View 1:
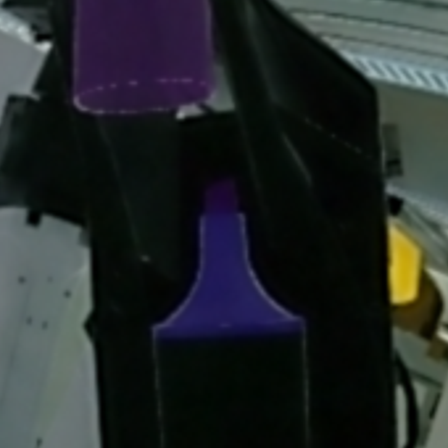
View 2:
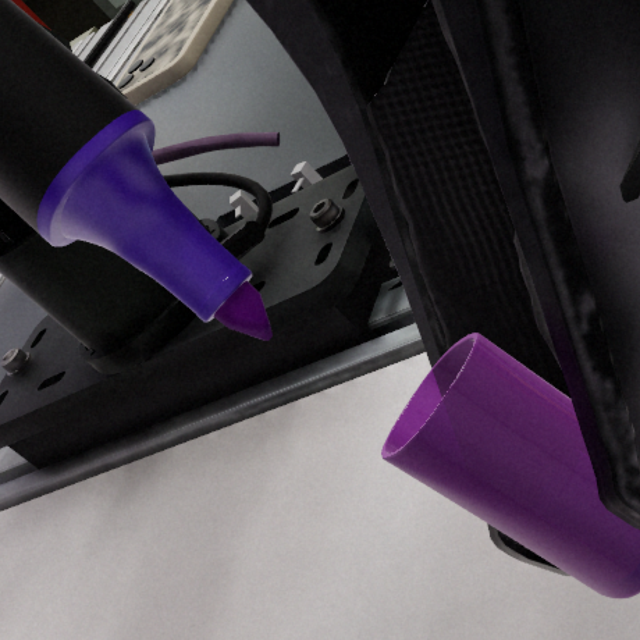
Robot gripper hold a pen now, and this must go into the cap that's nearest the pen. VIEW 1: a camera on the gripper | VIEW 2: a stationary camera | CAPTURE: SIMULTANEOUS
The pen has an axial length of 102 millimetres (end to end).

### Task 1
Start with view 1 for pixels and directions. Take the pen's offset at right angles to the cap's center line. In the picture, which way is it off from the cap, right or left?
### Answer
right
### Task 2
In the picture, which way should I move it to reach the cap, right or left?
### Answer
left
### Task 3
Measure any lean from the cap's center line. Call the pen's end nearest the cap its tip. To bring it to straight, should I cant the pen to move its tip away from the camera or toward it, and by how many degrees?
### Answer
Tip away from the camera, 8°
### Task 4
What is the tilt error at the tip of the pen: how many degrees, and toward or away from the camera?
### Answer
8° toward the camera
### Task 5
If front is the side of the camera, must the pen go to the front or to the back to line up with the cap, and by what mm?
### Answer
To the back, 3.7 mm.
